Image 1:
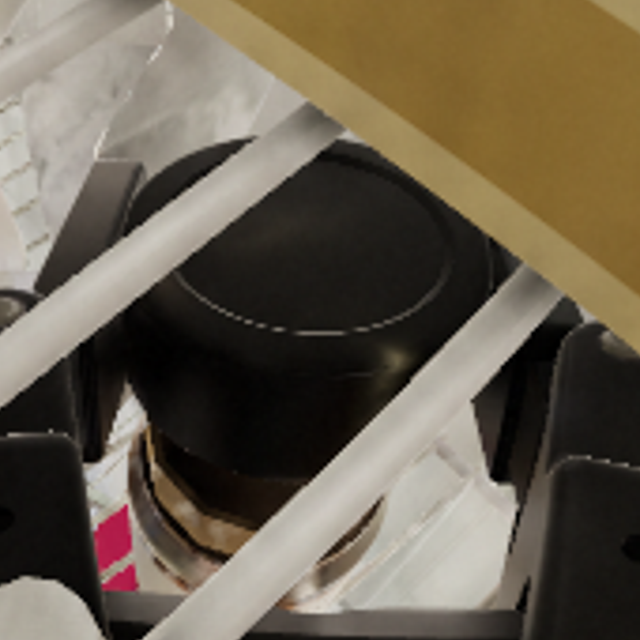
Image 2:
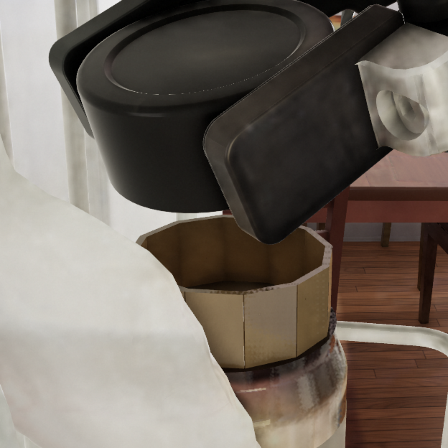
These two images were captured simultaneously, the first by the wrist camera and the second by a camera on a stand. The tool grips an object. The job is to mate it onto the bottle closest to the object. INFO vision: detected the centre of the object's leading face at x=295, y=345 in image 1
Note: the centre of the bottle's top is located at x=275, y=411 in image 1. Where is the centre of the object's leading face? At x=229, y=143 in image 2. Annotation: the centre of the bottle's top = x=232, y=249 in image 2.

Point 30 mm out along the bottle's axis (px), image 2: x=230, y=92
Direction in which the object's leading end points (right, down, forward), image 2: [0.12, 0.77, 0.62]
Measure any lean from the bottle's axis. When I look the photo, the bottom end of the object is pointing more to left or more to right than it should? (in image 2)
right
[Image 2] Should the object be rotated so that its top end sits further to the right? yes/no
yes
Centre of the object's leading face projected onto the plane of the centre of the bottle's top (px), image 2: x=231, y=248
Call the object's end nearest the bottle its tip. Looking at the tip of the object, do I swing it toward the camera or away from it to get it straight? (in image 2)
Toward
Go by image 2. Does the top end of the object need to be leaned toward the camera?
No
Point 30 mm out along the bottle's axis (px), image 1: x=300, y=308
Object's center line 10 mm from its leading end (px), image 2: x=217, y=93
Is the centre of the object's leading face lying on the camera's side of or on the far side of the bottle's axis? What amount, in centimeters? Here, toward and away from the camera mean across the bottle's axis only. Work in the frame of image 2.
0.0 cm
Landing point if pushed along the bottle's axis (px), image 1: x=278, y=411
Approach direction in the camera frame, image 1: [-0.08, 0.55, 0.83]
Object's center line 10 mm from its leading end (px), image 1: x=300, y=287
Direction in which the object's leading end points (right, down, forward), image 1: [-0.03, 0.77, 0.63]
